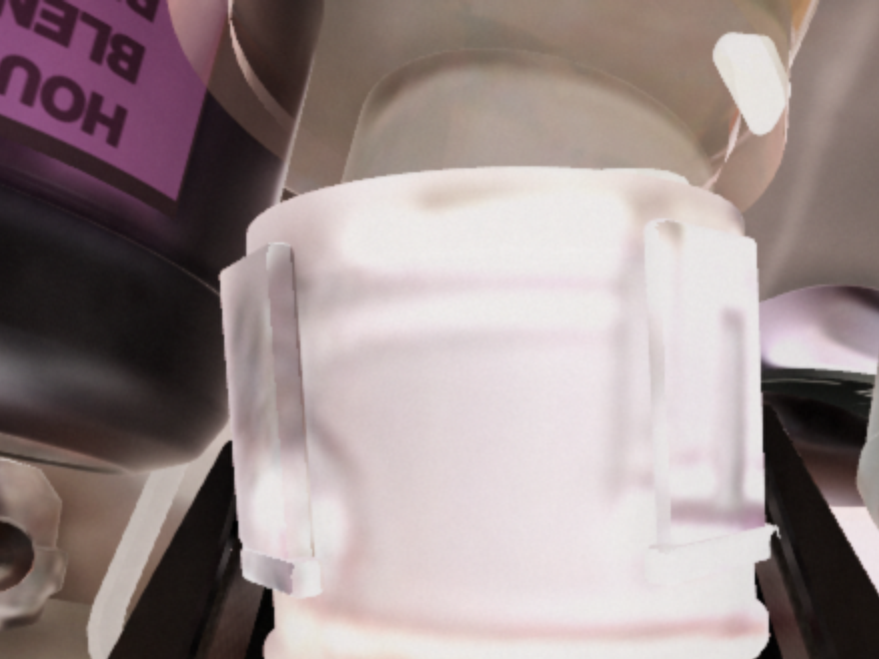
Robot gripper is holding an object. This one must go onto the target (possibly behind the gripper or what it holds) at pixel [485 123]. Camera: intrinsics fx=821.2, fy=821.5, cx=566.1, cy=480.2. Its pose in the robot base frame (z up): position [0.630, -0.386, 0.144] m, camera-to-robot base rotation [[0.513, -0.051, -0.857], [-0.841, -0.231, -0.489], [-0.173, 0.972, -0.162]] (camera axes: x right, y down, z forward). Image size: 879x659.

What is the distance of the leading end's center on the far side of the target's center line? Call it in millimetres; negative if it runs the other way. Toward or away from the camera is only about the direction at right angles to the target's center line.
+9.4
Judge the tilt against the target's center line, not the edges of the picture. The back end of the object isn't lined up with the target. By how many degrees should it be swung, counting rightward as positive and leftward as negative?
-15°
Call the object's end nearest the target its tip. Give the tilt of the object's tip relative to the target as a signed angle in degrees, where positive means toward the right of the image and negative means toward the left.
-15°
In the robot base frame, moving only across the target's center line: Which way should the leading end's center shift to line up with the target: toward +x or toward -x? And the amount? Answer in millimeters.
7.1 mm +x
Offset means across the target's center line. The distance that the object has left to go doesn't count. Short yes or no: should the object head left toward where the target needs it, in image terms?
Yes
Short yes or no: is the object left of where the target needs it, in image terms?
No
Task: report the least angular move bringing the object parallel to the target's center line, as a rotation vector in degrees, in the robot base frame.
[-18, 5, 0]
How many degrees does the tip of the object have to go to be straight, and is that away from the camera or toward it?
11°, away from the camera
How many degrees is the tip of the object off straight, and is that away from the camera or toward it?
11°, toward the camera
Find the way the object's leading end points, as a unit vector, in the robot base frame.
[0.08, 0.30, -0.95]
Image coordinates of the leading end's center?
[500, 240]
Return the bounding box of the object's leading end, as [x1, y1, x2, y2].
[245, 164, 743, 283]
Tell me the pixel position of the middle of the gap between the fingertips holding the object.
[510, 454]
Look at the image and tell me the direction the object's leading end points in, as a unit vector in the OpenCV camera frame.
[-0.05, -1.00, -0.07]
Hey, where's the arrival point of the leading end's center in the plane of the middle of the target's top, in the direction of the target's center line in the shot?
[514, 171]
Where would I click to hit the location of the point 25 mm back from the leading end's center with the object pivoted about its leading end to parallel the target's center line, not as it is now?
[464, 422]
